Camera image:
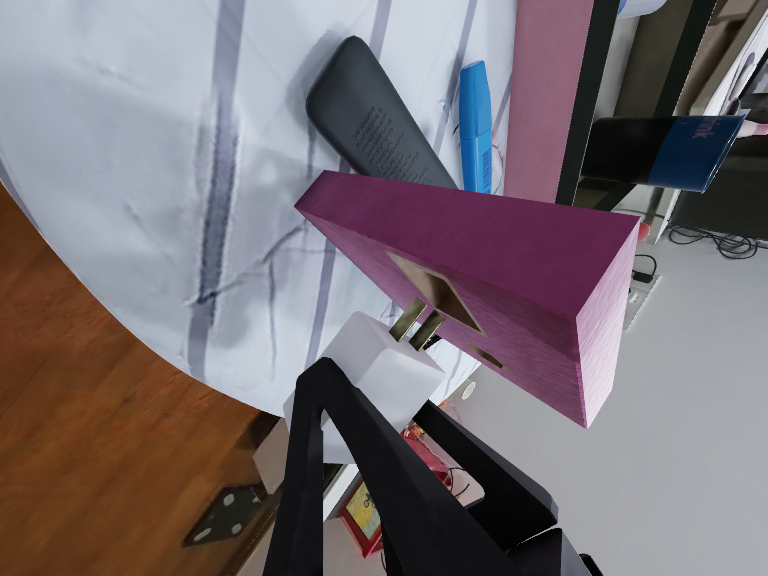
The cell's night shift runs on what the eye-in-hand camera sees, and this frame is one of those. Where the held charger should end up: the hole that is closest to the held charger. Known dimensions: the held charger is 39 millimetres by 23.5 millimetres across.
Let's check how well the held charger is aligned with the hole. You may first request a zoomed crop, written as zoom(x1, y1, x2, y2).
zoom(230, 230, 570, 570)
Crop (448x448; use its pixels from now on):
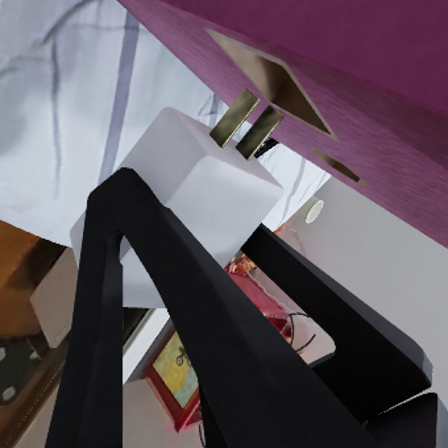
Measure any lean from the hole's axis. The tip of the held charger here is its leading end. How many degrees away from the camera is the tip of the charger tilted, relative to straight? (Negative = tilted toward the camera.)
-12°
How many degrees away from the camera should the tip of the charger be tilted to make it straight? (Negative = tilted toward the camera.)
12°
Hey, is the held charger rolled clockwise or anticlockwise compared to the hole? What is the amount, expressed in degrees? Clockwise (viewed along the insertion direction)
5 degrees anticlockwise
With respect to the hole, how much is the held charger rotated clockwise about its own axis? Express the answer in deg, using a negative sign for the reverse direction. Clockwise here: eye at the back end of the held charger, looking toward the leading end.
-5
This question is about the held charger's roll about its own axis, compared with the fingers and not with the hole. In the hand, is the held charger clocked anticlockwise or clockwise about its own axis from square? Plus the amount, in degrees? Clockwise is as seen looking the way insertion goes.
14 degrees anticlockwise
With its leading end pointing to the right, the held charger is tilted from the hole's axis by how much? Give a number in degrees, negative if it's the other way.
+2
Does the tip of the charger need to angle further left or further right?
Further left
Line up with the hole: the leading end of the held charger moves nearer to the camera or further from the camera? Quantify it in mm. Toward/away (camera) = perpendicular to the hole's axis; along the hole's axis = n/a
2.5 mm nearer
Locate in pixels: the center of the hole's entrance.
(275, 88)
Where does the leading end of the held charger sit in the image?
(265, 102)
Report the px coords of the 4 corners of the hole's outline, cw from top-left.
(213, 35), (283, 66), (332, 136), (271, 102)
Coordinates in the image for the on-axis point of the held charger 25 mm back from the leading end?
(211, 170)
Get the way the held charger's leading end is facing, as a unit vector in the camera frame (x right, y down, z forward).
[0.61, -0.79, -0.09]
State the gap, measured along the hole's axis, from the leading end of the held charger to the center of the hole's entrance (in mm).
4.5
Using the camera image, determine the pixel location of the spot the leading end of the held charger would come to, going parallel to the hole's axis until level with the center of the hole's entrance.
(274, 89)
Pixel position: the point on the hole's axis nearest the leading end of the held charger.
(266, 101)
